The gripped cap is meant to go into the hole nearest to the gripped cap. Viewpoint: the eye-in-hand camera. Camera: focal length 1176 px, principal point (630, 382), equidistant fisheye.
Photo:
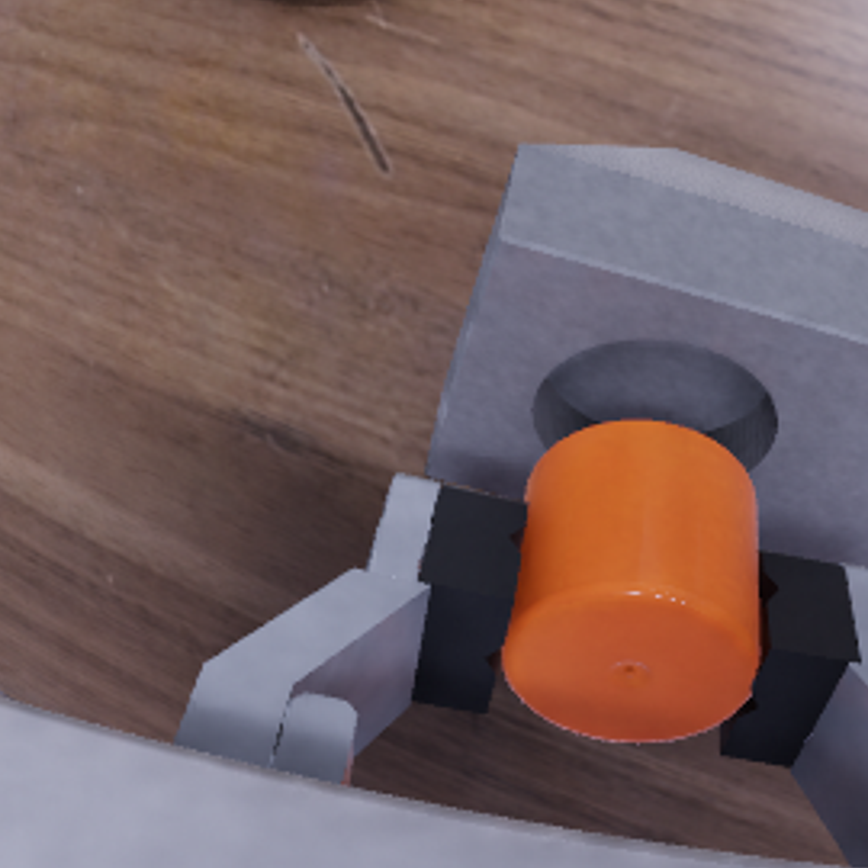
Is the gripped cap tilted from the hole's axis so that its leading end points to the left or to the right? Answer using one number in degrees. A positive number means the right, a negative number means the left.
-0.7
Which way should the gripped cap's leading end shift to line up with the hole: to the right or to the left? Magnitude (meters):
0.001 m right
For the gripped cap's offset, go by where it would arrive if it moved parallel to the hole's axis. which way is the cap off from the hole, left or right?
left
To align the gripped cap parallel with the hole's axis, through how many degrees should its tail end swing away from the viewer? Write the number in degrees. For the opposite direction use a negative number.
9.7
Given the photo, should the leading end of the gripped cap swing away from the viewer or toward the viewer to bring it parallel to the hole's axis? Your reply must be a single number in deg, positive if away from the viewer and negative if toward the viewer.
-9.7
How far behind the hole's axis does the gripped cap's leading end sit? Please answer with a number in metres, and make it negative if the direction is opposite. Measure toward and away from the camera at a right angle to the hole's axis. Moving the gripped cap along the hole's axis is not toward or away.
-0.003
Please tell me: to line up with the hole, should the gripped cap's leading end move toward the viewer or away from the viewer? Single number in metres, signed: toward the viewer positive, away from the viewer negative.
-0.003
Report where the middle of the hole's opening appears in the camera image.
(654, 423)
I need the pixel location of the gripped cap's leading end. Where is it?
(640, 506)
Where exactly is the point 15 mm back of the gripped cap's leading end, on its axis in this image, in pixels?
(634, 606)
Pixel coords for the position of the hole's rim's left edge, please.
(532, 414)
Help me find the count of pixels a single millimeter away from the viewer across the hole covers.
5.0
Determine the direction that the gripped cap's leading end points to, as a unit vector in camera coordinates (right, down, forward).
[0.05, -0.63, 0.77]
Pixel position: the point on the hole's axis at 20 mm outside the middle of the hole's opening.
(644, 558)
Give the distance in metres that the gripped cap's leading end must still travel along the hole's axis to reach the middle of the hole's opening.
0.015 m
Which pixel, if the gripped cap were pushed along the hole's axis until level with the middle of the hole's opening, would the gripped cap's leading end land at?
(648, 406)
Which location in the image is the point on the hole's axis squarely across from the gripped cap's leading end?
(646, 522)
